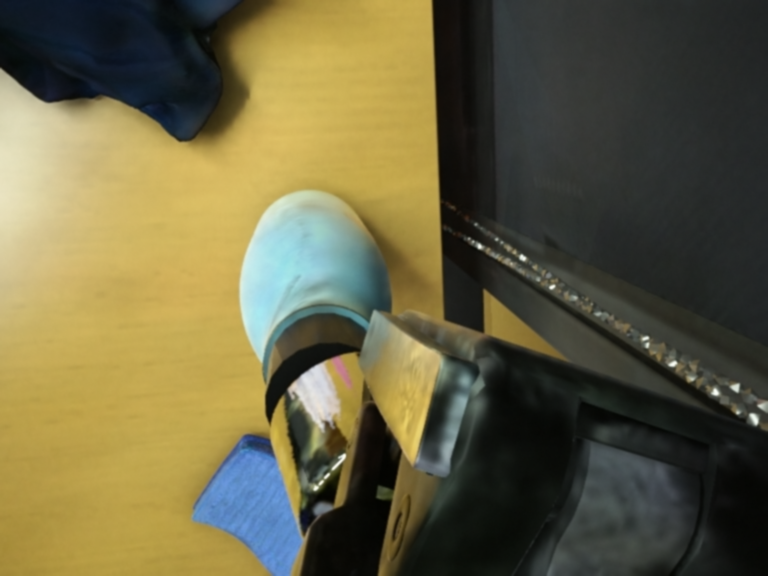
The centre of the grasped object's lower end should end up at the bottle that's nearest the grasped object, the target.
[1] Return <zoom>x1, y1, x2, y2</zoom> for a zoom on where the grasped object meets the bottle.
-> <zoom>220, 276, 520, 576</zoom>
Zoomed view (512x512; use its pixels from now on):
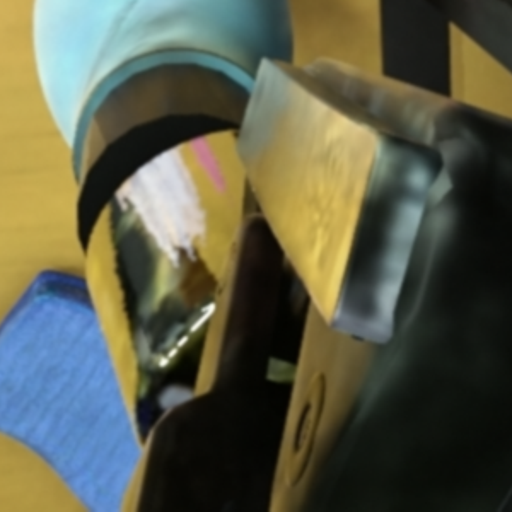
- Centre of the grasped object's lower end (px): (219, 241)
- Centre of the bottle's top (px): (186, 216)
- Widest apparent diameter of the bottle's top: 219 px
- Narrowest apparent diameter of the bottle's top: 201 px
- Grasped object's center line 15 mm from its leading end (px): (253, 312)
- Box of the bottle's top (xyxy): [76, 112, 293, 315]
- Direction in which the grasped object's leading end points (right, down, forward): [-0.35, -0.47, 0.81]
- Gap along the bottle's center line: 12.4 mm
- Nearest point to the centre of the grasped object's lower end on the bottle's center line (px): (190, 250)
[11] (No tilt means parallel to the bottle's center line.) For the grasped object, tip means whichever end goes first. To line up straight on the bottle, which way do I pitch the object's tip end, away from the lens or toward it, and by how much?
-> Away from the lens, 17.6°
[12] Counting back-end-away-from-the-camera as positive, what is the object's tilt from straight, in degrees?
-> 17.6 degrees
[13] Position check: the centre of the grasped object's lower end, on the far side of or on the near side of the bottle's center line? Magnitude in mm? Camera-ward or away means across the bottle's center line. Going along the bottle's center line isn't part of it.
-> 0.7 mm to the near side
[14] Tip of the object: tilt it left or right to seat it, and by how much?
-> Right by 11.2°
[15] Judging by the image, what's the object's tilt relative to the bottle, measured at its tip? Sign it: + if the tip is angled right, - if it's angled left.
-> -11.2°
